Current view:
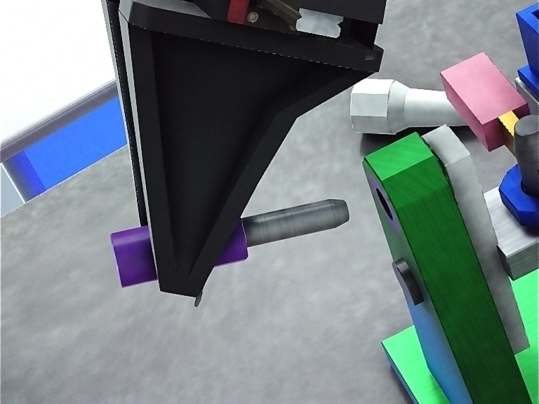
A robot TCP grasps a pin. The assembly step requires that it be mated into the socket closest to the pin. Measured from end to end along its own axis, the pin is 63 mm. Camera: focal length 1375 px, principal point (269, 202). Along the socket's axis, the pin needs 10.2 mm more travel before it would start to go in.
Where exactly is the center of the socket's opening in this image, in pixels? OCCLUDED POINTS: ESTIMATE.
(384, 204)
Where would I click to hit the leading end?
(346, 210)
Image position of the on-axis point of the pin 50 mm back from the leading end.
(164, 250)
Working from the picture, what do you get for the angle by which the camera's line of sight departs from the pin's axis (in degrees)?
78.7°
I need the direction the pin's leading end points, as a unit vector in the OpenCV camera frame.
[0.97, -0.21, 0.14]
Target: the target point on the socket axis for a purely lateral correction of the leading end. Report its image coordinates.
(351, 221)
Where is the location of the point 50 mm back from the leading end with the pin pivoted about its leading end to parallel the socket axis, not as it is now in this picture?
(180, 296)
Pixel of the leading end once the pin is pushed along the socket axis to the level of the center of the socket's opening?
(380, 192)
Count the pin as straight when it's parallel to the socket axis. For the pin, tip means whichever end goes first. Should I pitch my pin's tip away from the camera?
No.
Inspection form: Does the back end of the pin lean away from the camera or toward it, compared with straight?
The back end leans 5.6° toward the camera.
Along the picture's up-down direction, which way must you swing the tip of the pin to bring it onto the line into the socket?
Upward
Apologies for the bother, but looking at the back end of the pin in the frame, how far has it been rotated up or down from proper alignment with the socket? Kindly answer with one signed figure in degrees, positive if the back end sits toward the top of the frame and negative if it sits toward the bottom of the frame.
+14.7°
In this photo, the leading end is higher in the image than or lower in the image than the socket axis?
Higher
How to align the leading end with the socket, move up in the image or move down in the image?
Down
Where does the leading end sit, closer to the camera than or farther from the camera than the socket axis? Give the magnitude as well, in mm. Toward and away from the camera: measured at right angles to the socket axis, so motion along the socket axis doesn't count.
Closer, 1.5 mm
